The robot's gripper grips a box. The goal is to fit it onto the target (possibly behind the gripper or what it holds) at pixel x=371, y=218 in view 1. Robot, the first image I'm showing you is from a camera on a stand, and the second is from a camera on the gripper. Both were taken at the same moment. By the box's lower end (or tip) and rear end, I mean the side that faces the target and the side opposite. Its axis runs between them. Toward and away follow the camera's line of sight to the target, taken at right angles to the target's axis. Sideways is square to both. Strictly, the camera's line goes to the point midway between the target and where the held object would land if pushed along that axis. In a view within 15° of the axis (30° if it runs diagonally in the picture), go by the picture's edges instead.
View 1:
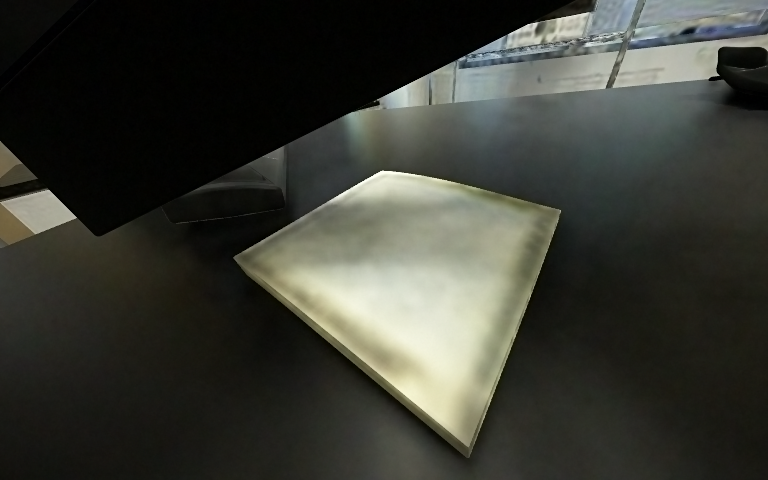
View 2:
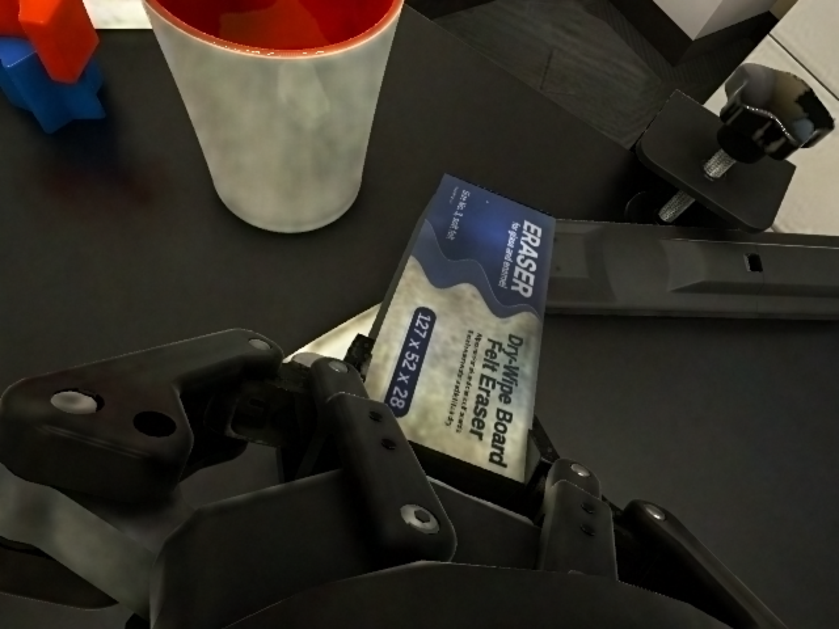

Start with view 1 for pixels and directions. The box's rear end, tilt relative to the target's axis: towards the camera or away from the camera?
Away

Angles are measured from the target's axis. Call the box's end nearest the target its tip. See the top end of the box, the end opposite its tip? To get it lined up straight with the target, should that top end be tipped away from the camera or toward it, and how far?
Toward the camera, 5 degrees.

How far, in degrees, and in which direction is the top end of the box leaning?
15° to the left

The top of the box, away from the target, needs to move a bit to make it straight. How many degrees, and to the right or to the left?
15° to the right
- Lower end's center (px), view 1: [349, 110]
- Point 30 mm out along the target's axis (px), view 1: [354, 122]
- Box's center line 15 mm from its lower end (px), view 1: [319, 41]
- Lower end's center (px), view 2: [443, 340]
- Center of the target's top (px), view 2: [426, 369]
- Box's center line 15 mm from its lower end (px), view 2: [456, 316]
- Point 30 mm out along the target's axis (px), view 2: [441, 344]
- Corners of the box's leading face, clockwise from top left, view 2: [418, 218], [525, 262], [481, 528], [312, 463]
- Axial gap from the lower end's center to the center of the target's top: 33.1 mm
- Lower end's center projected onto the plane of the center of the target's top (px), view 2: [427, 368]
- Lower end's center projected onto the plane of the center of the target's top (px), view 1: [370, 218]
